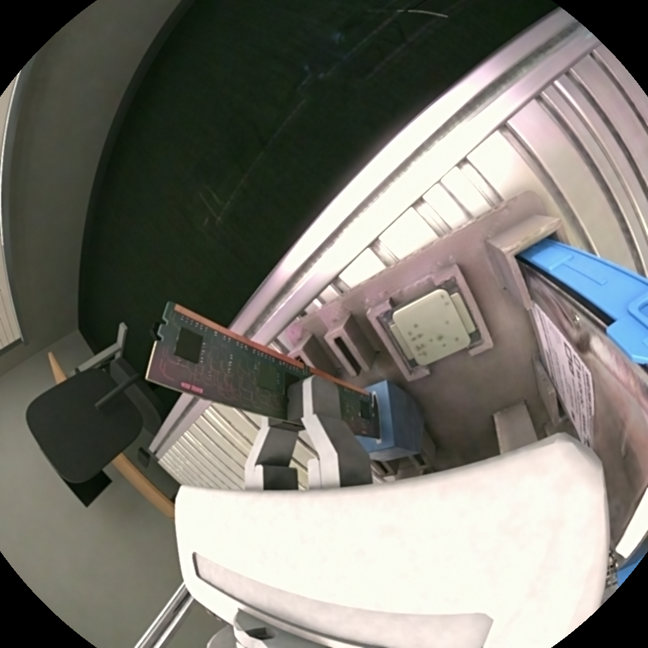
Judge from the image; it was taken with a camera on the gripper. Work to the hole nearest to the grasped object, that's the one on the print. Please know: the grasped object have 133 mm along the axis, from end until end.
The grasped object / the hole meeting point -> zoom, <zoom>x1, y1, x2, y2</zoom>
<zoom>210, 340, 390, 520</zoom>
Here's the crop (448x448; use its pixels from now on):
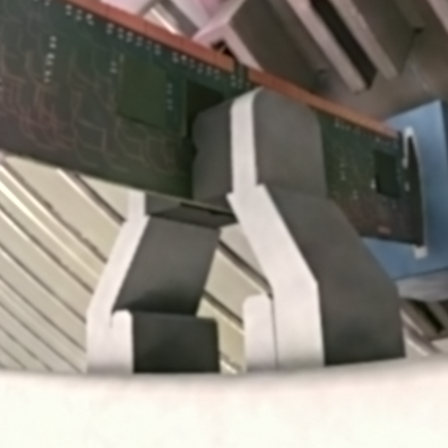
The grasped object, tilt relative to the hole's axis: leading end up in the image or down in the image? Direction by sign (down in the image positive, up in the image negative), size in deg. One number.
-4
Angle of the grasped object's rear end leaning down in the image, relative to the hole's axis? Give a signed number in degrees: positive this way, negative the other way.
4
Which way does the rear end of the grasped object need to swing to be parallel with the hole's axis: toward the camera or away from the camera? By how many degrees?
away, 3°
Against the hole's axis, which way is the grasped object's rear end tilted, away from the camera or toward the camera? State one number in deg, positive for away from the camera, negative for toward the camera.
-3
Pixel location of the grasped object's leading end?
(408, 187)
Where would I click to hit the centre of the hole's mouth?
(414, 190)
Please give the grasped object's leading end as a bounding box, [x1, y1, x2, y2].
[398, 132, 417, 245]
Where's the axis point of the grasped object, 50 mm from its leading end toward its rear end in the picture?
(279, 149)
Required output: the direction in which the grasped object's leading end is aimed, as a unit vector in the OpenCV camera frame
[0.65, 0.40, 0.64]
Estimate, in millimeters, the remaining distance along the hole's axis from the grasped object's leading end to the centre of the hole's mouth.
3 mm
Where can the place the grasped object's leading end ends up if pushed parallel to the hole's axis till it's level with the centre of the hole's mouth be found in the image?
(414, 190)
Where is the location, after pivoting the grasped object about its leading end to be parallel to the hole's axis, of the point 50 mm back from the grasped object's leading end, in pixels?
(279, 130)
